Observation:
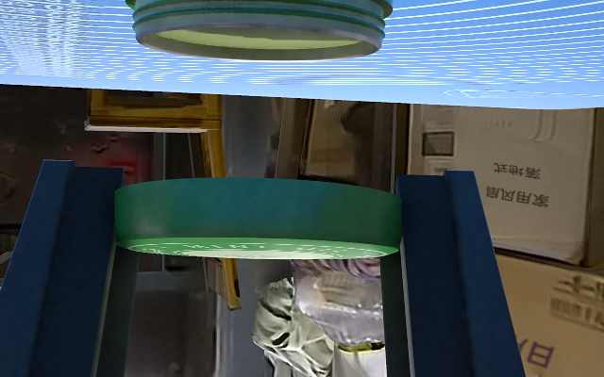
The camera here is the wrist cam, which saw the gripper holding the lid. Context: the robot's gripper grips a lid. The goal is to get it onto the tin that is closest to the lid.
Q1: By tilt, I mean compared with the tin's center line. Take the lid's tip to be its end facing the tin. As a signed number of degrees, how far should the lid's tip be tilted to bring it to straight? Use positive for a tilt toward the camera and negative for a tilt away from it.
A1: +12°
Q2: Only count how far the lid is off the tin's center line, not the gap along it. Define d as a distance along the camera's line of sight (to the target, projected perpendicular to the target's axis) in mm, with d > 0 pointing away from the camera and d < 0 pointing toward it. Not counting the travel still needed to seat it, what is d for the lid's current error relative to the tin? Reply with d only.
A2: -4.6
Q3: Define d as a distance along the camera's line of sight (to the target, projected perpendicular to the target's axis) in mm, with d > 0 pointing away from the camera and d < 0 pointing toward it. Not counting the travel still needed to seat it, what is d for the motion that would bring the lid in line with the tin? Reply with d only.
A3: 4.6
